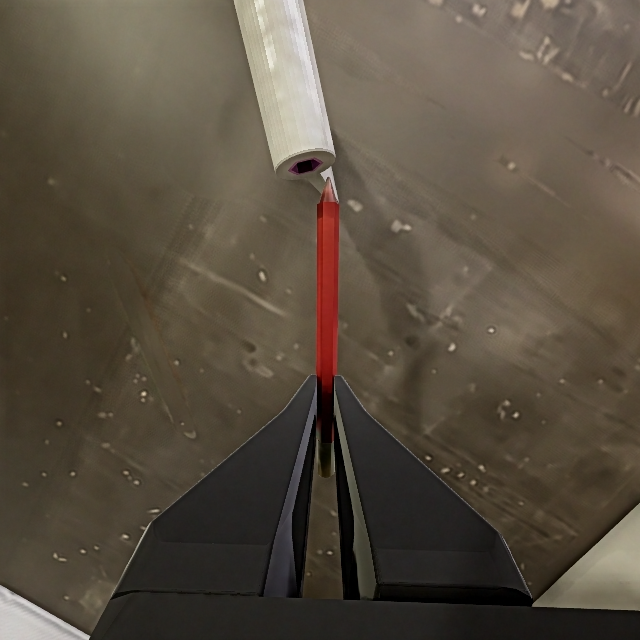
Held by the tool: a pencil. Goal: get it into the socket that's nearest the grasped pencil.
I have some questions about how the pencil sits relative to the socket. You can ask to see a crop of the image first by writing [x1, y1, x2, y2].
[270, 130, 410, 270]
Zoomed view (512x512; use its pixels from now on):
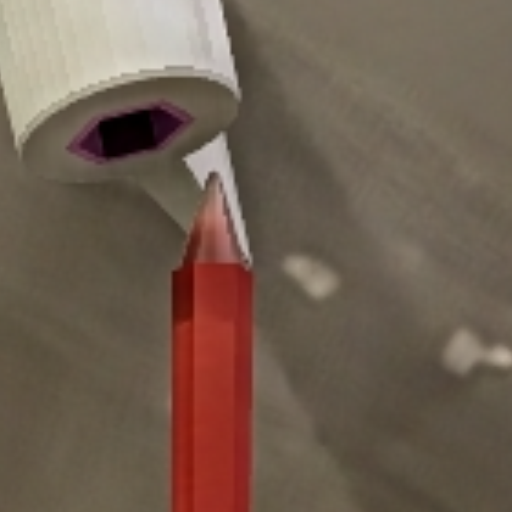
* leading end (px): [214, 169]
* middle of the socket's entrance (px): [130, 134]
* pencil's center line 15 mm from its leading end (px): [212, 323]
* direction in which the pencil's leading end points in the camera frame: [0.01, -0.99, -0.13]
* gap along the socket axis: 2.6 mm
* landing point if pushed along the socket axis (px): [208, 142]
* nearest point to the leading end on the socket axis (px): [136, 163]
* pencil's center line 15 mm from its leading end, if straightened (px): [246, 320]
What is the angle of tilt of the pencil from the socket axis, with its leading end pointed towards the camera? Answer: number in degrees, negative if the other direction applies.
-2
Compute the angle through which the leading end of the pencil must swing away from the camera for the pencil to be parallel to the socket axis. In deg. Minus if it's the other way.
-2
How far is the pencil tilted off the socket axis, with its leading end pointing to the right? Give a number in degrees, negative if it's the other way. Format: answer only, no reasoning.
+13
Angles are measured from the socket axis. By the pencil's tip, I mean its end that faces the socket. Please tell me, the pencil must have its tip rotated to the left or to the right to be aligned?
To the left.
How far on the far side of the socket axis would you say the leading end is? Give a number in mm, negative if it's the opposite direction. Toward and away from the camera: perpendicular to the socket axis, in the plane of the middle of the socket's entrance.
+7.1
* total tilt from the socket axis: 14°
